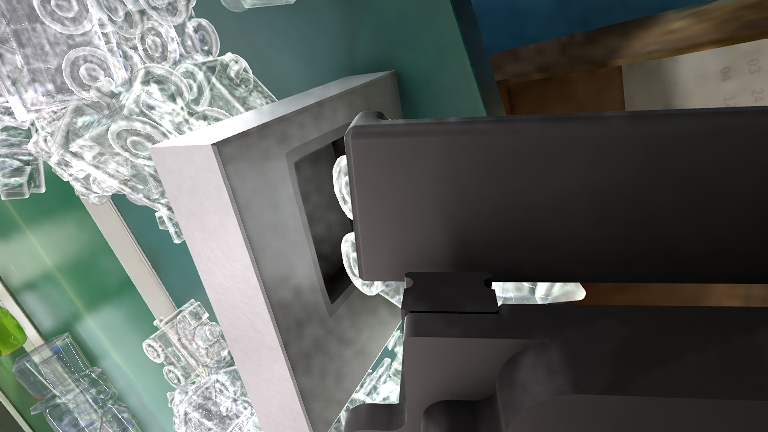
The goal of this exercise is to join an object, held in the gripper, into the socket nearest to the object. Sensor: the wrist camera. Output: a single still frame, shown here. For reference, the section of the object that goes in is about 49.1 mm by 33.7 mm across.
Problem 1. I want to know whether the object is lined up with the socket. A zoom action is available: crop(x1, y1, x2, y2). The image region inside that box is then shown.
crop(220, 0, 640, 420)
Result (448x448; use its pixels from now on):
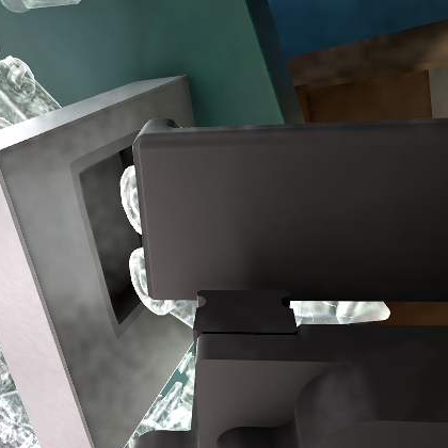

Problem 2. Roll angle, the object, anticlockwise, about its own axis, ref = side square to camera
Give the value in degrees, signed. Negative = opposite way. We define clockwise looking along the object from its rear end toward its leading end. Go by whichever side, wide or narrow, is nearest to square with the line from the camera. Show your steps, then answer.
Across its leading end, its midline runs from x=159, y=165 to x=168, y=266
Square to the camera, that would run from x=184, y=167 to x=143, y=269
So it's rolled about 35° anticlockwise
Final answer: 35

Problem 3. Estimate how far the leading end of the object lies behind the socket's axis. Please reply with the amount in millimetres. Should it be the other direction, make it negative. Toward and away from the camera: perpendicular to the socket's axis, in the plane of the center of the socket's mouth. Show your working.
Leading end at x=163, y=218, socket at x=130, y=229
Gap along the axis ≈ 8.9 mm
Pushed straight in, it lands at x=141, y=217
Its miss has a component of 10.5 px away from the viewer
Scale that way ≈ 1.62 px/mm
Offset = 10.5 / 1.62 = 6.5 mm
Final answer: 6.5

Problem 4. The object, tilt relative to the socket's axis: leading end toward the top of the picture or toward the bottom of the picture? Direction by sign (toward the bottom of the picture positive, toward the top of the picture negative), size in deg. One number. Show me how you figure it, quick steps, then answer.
Leading end at x=163, y=218
50 mm back along its center line: x=286, y=268
If it were straight, that would be at x=316, y=224
The difference has a component of 44.1 px toward the bottom of the picture
At about 3.67 px/mm, that's 44.1 / 3.67 = 12.0 mm
Its rear end leans asin(12.0 / 50) = 14° that way, so its leading end points toward the top of the picture
Final answer: -14

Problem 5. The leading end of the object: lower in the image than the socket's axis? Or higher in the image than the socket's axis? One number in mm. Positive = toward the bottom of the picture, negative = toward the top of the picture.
-4.2

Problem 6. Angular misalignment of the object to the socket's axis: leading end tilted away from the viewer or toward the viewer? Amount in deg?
Away, 18 degrees

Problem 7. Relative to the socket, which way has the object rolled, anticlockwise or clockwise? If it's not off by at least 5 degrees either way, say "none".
none

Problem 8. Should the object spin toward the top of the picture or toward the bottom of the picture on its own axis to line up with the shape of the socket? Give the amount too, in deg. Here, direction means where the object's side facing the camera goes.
Down, 3 degrees
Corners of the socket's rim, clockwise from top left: x=76, y=173, x=142, y=137, x=169, y=270, x=117, y=327
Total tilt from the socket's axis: 23 degrees
